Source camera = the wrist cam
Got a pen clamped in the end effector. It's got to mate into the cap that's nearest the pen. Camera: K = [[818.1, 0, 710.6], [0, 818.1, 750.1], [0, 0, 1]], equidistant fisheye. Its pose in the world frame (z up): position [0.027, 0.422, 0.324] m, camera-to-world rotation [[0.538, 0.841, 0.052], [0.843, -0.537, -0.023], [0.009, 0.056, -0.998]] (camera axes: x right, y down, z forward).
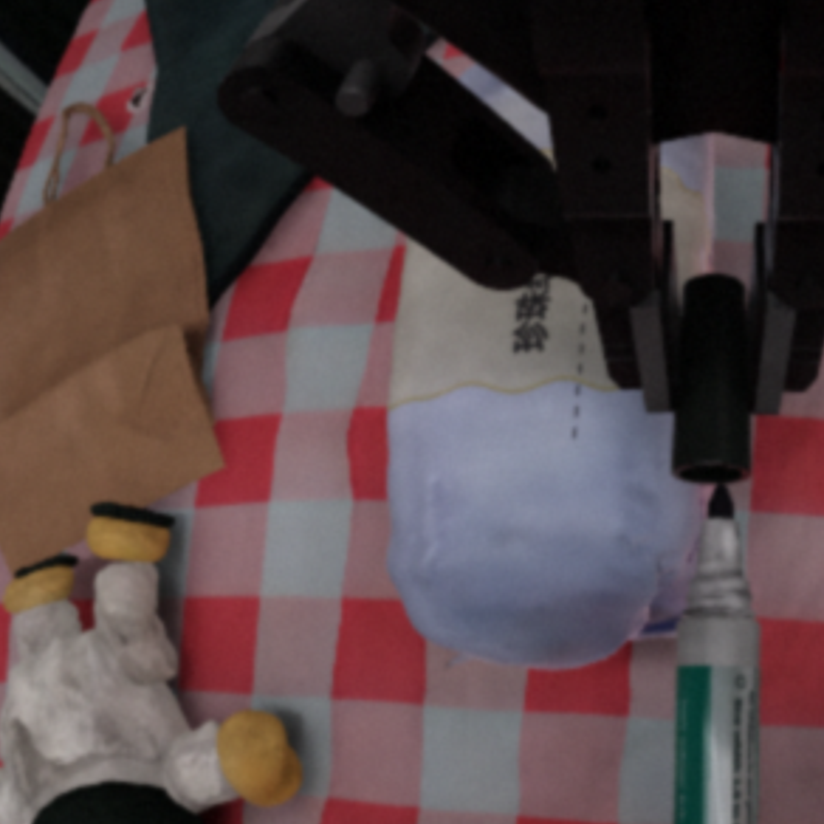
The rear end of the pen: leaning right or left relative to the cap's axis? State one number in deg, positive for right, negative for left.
0

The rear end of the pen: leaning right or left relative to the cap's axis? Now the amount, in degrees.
0°

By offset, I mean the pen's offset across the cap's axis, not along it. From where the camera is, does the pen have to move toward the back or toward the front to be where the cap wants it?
back

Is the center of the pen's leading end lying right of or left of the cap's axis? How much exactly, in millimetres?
right, 1.9 mm

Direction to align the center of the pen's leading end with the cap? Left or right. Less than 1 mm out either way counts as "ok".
left

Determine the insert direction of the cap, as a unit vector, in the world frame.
[-0.84, 0.55, 0.00]

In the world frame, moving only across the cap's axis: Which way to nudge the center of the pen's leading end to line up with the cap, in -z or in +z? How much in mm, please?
-z, 7.3 mm

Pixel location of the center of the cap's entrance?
(711, 474)

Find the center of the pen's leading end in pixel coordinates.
(721, 484)

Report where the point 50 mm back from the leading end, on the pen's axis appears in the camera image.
(716, 745)

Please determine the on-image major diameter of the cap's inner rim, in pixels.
63 px

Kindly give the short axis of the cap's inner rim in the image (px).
17 px

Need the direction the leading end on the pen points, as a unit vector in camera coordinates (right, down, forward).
[0.02, -1.00, -0.05]

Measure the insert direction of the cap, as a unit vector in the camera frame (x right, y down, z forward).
[0.01, -1.00, -0.06]

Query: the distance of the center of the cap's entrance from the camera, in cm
16.7 cm

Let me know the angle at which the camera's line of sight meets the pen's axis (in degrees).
74°

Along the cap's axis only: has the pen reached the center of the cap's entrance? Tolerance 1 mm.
no

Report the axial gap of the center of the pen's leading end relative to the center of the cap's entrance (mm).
4.0 mm
